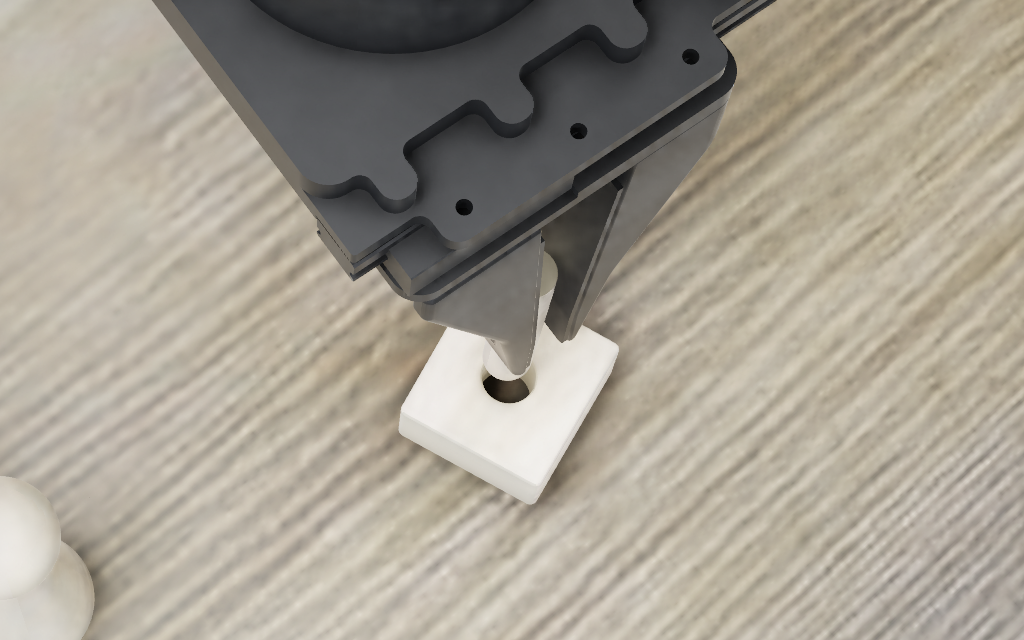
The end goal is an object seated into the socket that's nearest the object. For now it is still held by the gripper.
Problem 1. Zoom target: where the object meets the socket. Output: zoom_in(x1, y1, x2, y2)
zoom_in(440, 300, 580, 440)
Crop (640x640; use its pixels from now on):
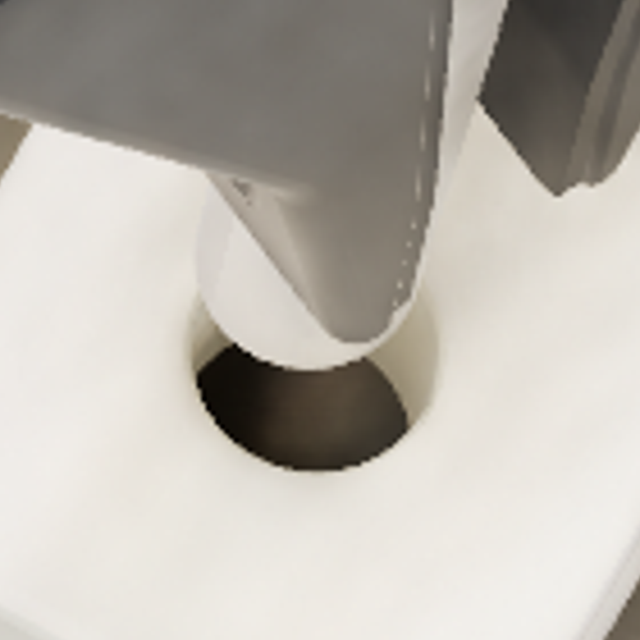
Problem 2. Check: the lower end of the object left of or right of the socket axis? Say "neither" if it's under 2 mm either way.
neither
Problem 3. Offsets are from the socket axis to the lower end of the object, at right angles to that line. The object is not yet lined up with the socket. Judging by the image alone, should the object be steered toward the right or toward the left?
Toward the right
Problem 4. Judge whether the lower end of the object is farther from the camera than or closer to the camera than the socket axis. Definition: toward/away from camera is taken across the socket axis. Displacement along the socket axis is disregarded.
Farther
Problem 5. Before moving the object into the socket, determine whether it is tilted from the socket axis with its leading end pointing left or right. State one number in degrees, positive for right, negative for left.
0
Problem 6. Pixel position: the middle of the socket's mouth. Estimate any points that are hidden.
(315, 347)
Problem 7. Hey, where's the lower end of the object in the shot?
(306, 263)
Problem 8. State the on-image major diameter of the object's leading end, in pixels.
228
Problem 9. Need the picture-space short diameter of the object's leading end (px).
217
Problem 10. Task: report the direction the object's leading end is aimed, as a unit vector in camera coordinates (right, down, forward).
[-0.07, 0.30, 0.95]
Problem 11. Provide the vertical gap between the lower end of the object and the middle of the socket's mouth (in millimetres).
2.5
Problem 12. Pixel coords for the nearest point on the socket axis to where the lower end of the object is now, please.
(320, 330)
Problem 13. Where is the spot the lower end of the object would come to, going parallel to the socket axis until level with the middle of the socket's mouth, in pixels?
(302, 281)
